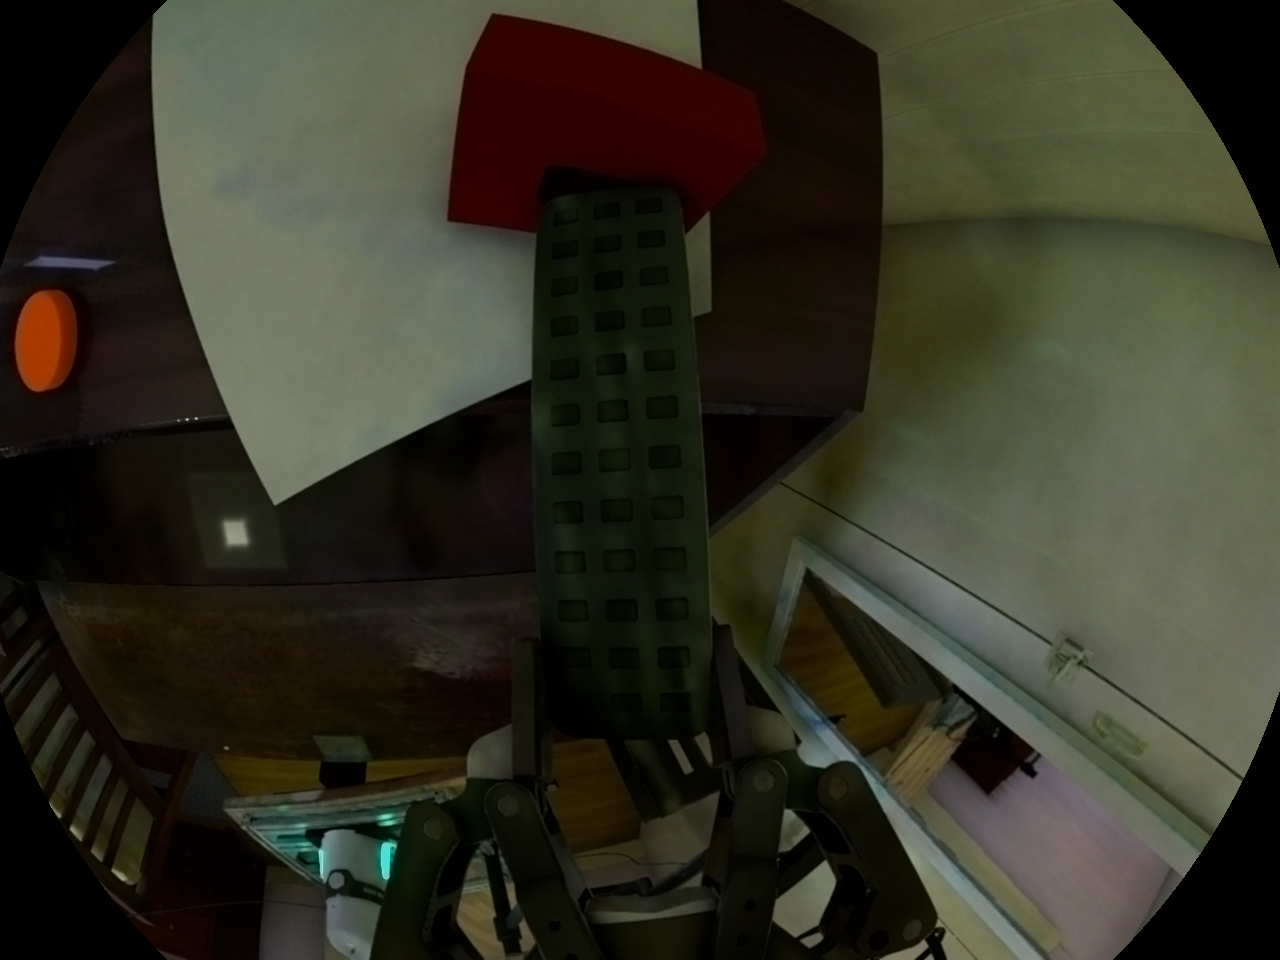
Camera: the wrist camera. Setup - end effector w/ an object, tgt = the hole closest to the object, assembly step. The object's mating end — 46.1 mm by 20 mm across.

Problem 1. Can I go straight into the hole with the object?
Not yet. Swing the object's back end 3.5 degrees left, pivoting on its leading end. Twist it 29.7 degrees clockwise, as seen from its back end. Then guide it straight in.
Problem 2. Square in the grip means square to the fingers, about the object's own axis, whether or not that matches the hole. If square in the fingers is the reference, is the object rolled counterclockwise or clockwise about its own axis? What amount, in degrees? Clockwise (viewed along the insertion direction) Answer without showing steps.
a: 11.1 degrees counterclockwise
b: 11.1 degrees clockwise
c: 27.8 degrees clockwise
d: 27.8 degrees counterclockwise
a
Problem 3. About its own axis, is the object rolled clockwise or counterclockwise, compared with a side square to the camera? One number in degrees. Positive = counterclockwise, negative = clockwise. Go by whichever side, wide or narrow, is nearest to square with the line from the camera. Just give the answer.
8.9
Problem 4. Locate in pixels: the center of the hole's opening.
(610, 198)
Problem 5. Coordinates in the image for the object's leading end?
(611, 203)
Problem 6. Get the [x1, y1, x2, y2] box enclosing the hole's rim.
[532, 162, 690, 232]
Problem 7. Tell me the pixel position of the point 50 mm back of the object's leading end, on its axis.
(614, 335)
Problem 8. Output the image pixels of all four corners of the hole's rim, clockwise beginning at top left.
(548, 162), (690, 198), (661, 232), (532, 203)
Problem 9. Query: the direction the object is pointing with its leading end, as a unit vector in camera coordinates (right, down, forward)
[-0.04, -1.00, 0.08]
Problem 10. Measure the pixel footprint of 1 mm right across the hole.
3.0
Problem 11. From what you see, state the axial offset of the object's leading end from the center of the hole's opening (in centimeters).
0.24 cm
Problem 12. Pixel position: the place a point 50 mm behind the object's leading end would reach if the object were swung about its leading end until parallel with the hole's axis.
(604, 334)
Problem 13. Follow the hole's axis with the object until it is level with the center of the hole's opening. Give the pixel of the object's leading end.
(611, 198)
